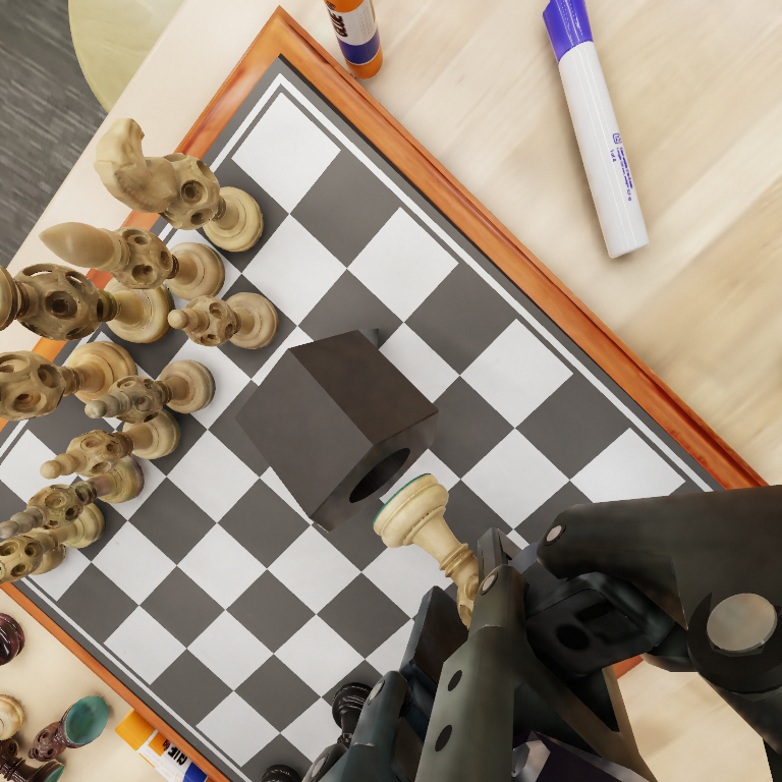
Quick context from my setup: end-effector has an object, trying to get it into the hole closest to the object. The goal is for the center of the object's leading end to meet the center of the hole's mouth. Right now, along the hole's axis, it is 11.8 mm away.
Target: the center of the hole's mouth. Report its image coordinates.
[381, 475]
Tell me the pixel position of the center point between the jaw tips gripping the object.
[483, 586]
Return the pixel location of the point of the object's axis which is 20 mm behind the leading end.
[442, 546]
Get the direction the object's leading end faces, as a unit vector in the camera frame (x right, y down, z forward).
[-0.64, -0.62, 0.46]
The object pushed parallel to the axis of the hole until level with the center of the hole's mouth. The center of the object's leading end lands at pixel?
[380, 474]
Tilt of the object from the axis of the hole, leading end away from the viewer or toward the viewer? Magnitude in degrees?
6° away
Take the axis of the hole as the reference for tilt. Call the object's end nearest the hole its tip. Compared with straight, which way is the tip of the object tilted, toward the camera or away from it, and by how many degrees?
Away from the camera, 6°
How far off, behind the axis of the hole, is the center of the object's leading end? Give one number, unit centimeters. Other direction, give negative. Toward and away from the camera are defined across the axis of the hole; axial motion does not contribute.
-0.1
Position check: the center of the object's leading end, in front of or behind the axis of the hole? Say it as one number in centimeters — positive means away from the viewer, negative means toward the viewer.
-0.1
